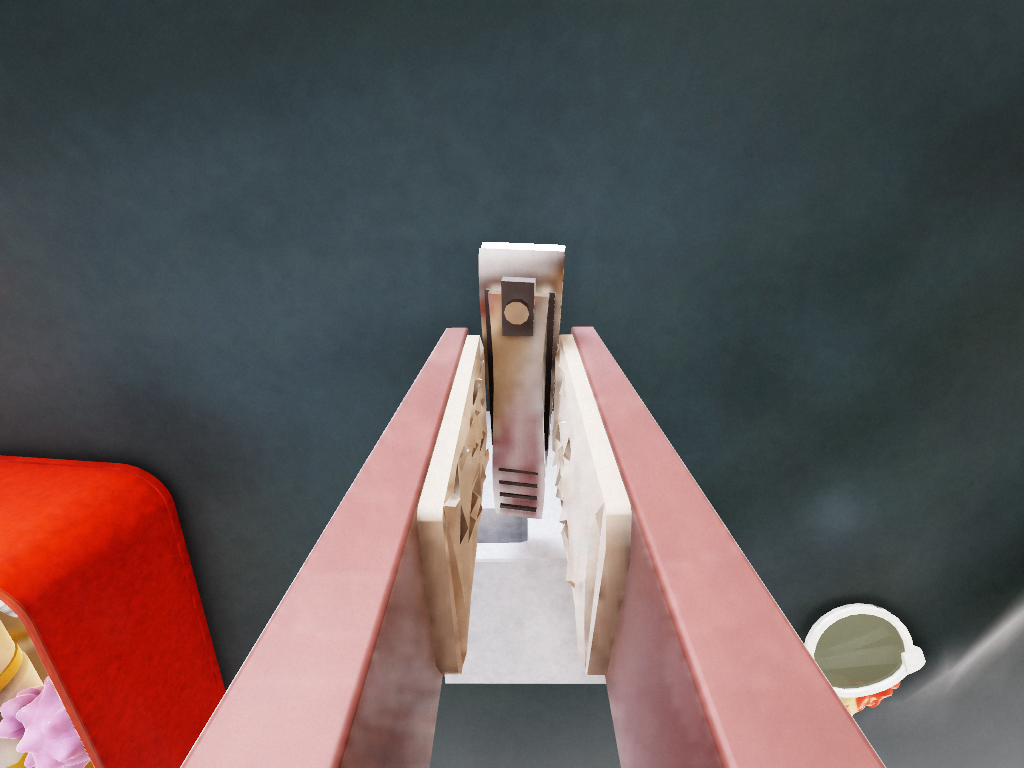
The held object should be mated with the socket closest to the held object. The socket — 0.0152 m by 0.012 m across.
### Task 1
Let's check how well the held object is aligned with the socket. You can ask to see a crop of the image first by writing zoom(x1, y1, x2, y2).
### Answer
zoom(310, 350, 670, 710)
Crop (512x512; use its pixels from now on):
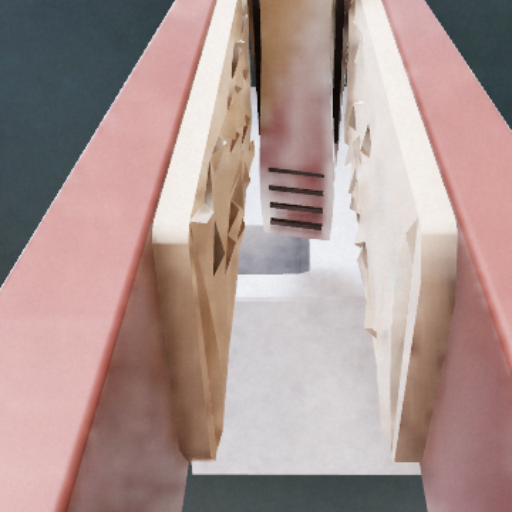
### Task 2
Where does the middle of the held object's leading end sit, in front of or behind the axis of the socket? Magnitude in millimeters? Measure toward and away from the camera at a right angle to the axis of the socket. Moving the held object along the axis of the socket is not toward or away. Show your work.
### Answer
Leading end at (299, 224), socket at (264, 248)
Gap along the axis ≈ 10.9 mm
Pushed straight in, it lands at (300, 282)
Its miss has a component of 35.3 px toward the viewer
Scale that way ≈ 4.41 px/mm
Offset = 35.3 / 4.41 = 8.0 mm
Final answer: 8.0 mm in front
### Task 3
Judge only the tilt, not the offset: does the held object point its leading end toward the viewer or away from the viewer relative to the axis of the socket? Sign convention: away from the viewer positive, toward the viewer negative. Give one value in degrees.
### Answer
15
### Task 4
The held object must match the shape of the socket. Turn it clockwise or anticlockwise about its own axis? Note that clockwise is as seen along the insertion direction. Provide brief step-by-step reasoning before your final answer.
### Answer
Across its leading end, its midline runs from (268, 220) to (331, 228)
Matched to the socket, that would run from (267, 224) to (331, 224)
So it's rolled about 8° clockwise
Final answer: anticlockwise
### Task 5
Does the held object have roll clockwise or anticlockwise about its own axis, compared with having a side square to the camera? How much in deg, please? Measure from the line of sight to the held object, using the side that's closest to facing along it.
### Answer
8° clockwise
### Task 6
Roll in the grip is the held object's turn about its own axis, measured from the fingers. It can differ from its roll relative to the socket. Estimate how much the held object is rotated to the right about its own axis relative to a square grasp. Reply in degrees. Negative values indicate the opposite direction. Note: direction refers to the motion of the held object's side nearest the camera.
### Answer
-9
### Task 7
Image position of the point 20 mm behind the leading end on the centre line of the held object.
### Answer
(299, 125)
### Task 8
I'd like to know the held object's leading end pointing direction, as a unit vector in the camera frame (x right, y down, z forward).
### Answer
[0.01, 0.80, 0.60]
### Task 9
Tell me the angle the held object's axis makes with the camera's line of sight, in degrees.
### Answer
37
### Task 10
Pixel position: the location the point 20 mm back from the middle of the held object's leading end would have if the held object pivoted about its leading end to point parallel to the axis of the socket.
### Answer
(298, 102)
